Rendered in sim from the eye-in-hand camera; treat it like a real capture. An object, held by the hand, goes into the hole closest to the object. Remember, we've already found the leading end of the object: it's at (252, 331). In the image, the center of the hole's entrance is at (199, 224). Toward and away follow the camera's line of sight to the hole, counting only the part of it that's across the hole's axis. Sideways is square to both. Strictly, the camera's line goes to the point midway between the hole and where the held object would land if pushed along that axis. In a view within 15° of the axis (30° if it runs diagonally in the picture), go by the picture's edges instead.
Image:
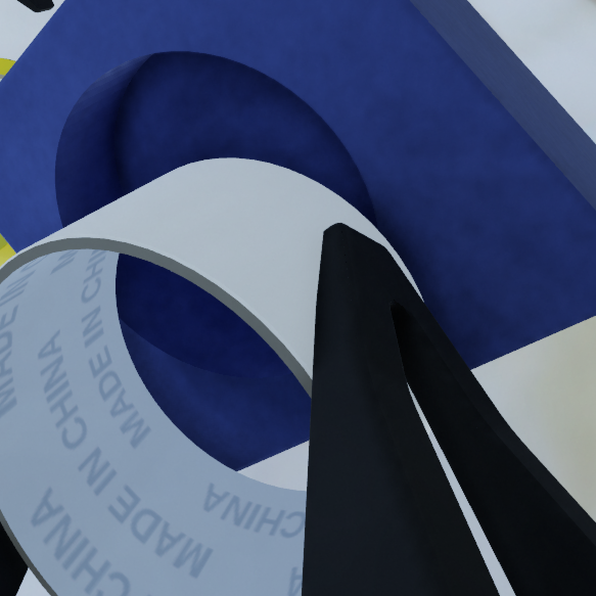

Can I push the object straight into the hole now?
Not yet. Tilt the object's rear end 6° to the right and 4° further from the camera, pivoting on its leading end. Shift the object 23.8 mm to the left and 9.9 mm nearer to the camera. Then slide it straight in.
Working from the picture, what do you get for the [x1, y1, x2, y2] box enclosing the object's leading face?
[108, 157, 438, 500]
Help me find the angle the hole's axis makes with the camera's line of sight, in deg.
39°
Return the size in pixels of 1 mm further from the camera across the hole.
3.4
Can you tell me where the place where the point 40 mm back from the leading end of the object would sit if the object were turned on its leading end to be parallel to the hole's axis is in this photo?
(165, 479)
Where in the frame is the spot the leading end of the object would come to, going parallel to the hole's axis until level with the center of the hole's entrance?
(261, 316)
